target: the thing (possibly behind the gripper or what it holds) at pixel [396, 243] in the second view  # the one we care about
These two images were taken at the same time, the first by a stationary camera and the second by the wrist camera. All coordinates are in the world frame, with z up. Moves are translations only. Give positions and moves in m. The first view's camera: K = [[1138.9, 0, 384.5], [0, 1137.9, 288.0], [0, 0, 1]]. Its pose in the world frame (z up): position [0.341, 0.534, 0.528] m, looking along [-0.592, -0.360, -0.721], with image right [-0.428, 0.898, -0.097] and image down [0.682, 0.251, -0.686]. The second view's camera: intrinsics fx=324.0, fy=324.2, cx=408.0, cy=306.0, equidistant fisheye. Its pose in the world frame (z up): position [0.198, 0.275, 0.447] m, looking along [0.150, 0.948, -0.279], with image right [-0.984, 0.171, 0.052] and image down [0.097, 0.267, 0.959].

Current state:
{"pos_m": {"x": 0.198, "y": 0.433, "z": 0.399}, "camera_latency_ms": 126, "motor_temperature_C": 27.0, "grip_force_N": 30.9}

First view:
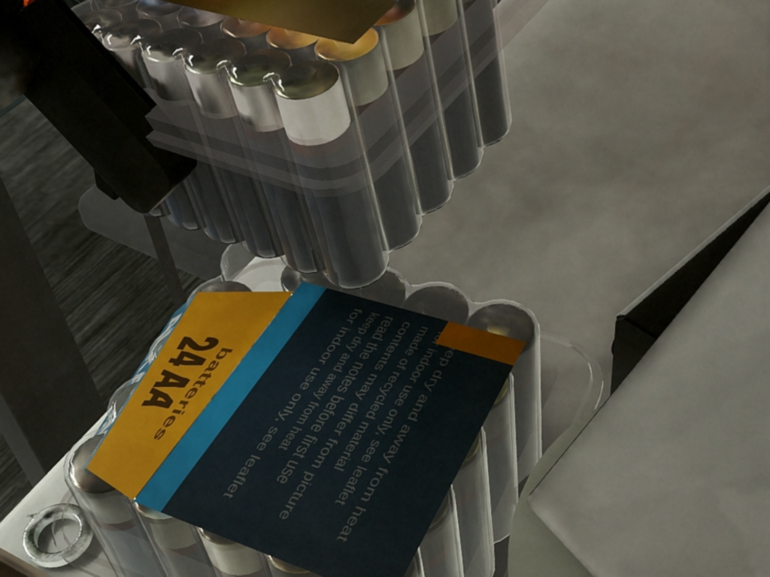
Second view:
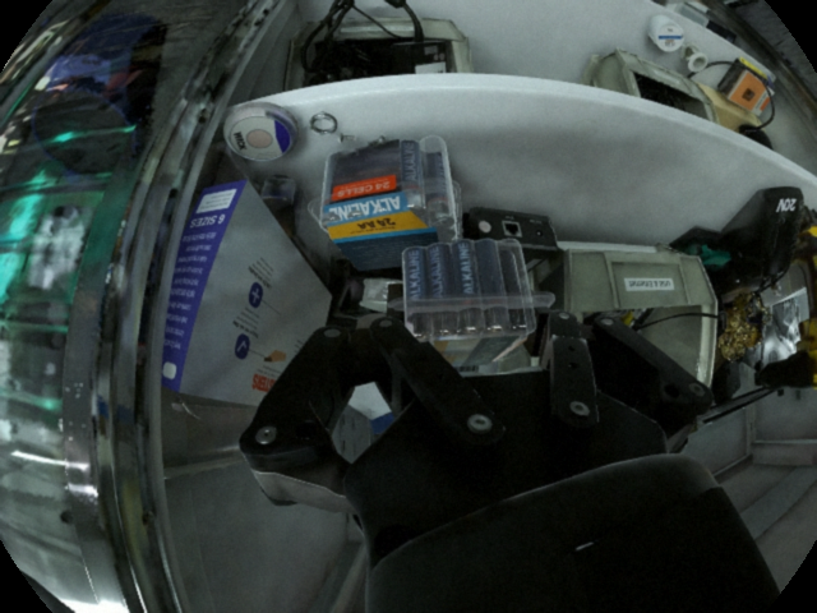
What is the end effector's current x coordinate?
0.198 m
